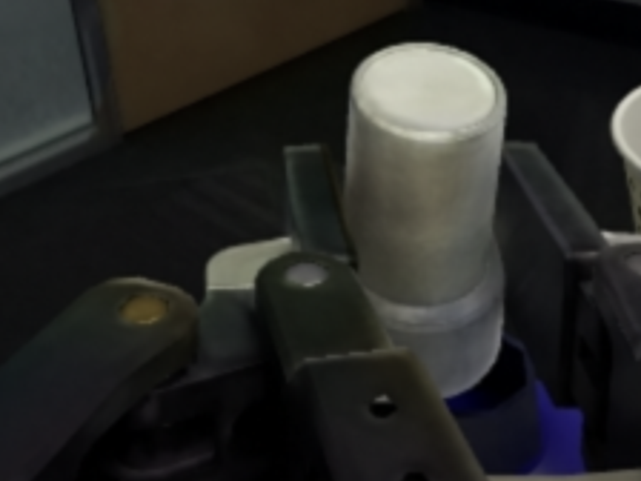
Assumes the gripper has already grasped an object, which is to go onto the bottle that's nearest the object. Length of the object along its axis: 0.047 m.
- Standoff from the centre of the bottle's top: 0.99 cm
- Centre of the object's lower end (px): [407, 323]
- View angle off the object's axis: 41 degrees
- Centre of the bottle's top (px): [465, 368]
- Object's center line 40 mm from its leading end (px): [425, 125]
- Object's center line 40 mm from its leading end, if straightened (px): [378, 90]
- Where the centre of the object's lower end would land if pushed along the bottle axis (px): [414, 376]

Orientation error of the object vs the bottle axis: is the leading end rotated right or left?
Left

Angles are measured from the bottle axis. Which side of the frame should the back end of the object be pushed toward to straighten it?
Left

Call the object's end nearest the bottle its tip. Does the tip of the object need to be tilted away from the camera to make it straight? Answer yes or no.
no

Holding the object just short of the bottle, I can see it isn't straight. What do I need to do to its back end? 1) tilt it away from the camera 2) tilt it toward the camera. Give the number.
1
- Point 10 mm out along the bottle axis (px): [459, 314]

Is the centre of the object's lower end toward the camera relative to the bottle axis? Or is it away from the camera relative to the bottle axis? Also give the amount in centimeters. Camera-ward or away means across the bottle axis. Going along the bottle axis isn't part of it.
Toward, 0.09 cm

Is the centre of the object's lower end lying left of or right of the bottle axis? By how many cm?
Left, 0.82 cm
